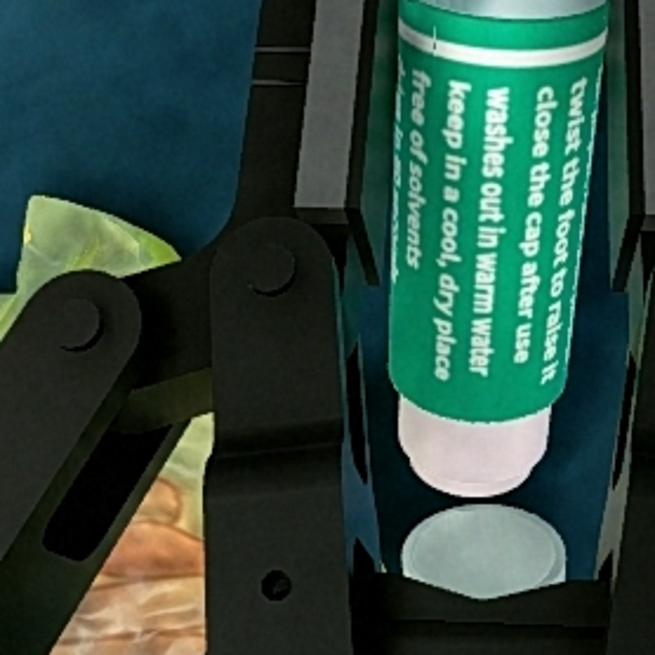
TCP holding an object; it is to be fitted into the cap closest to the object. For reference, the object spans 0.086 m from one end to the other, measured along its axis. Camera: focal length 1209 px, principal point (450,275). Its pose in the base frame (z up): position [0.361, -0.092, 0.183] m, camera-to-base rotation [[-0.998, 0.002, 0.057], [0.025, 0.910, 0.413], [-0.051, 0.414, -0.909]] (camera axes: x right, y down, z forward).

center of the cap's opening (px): (483,550)
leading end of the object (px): (471,457)
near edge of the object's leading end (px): (471,498)
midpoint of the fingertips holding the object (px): (502,11)
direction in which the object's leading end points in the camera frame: [-0.05, 0.86, 0.50]
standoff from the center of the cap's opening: 19.2 mm
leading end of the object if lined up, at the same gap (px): (481,449)
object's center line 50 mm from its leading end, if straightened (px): (464,144)
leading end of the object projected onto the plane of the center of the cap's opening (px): (473,559)

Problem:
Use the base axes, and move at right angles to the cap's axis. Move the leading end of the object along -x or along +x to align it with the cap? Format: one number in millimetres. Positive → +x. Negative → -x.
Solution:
-1.6

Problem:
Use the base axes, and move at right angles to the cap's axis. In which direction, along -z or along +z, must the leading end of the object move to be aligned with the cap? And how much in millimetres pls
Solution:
-z, 2.3 mm

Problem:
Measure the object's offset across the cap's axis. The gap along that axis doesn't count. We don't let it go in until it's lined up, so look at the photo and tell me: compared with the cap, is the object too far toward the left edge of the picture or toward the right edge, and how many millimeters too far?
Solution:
Toward the left edge, 1.7 mm

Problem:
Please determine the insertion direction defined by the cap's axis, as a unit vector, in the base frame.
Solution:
[0.00, 1.00, 0.00]

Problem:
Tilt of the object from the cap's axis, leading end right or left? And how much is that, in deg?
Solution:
left, 4°

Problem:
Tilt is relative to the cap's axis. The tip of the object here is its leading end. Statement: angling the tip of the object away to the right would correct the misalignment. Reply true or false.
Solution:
true

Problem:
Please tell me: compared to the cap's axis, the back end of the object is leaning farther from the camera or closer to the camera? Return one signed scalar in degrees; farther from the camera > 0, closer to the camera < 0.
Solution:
-6
